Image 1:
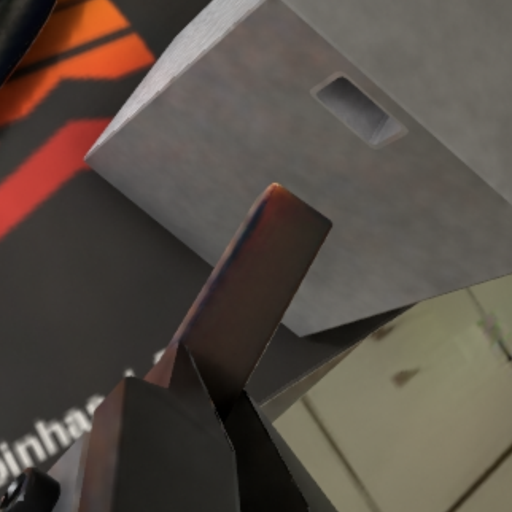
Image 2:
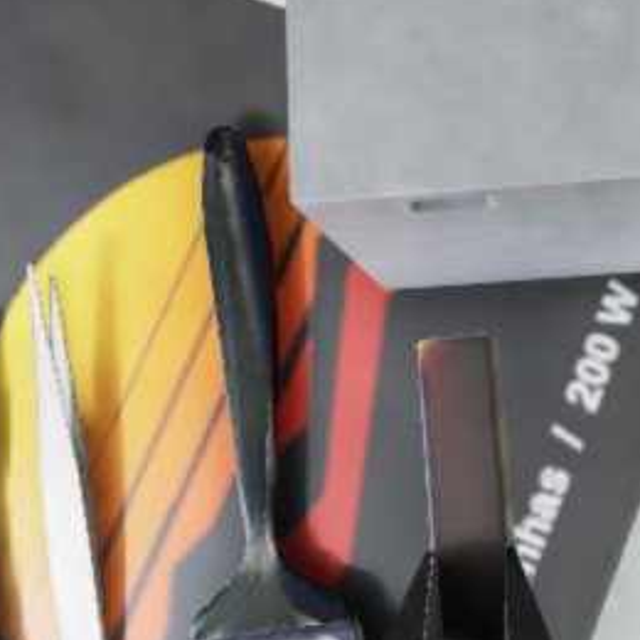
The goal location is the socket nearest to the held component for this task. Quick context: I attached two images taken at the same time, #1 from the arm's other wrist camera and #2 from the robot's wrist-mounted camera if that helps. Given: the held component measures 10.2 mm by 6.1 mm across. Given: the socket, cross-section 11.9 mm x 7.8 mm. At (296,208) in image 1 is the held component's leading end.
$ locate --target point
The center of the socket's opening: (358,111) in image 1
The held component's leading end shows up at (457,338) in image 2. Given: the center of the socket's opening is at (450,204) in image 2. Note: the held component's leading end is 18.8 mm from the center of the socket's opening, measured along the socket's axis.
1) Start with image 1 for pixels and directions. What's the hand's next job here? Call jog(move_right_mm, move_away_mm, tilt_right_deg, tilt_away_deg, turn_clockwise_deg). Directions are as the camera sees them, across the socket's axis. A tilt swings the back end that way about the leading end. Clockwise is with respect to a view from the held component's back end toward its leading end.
jog(0.3, -0.3, -1, 0, 7)
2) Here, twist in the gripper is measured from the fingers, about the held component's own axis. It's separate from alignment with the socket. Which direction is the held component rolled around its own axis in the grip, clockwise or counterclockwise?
counterclockwise
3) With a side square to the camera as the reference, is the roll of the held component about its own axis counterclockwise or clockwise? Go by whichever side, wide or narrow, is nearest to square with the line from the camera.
clockwise
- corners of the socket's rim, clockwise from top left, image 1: (313,94), (342,74), (404,129), (372,146)
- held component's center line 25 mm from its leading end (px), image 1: (210,358)
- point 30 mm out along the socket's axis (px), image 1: (261,271)
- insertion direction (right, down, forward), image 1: [0.49, -0.73, 0.47]
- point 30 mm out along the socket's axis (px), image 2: (463,421)
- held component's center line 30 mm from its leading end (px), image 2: (475,569)
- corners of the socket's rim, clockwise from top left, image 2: (405,201), (490,194), (495,206), (413,213)
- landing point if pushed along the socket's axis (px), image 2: (449,204)
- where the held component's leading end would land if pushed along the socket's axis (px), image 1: (355,111)
